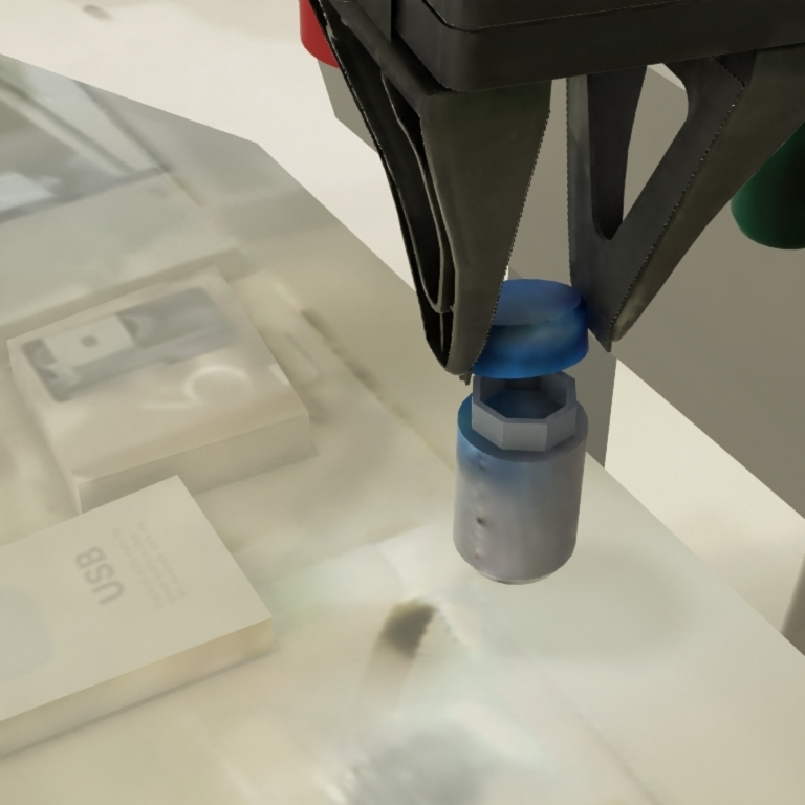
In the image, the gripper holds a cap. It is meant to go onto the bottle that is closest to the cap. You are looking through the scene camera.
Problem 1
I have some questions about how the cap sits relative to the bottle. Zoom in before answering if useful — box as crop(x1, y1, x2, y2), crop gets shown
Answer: crop(420, 240, 640, 460)
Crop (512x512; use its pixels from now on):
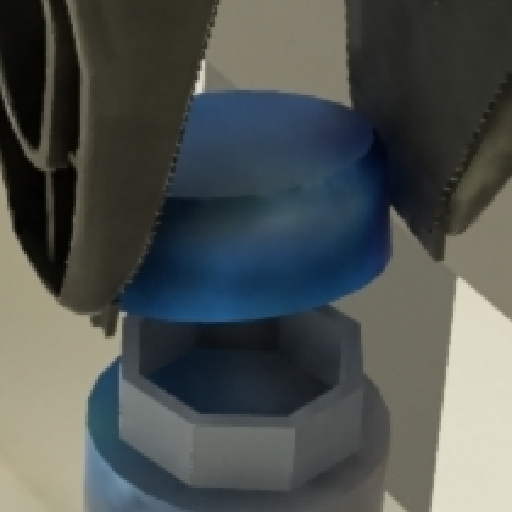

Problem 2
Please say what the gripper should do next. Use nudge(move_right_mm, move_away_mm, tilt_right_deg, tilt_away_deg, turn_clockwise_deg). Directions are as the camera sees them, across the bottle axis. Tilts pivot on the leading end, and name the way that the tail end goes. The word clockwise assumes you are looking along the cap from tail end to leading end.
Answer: nudge(1.5, -2.9, 7, -14, 0)

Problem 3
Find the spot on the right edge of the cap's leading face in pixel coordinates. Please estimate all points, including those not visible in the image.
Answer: [392, 250]

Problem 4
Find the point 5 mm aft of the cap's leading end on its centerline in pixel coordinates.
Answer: [225, 199]

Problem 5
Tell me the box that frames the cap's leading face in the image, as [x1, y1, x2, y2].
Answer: [68, 197, 392, 322]

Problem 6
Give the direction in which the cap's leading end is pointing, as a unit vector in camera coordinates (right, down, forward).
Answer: [0.09, 0.91, 0.40]

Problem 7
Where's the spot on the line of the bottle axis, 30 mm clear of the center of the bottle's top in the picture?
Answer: [264, 39]

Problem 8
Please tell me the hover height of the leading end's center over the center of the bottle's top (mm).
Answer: 7.0

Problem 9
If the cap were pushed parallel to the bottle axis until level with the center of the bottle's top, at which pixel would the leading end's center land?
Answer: [224, 326]

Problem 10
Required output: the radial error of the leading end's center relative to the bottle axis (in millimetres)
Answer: 3.2
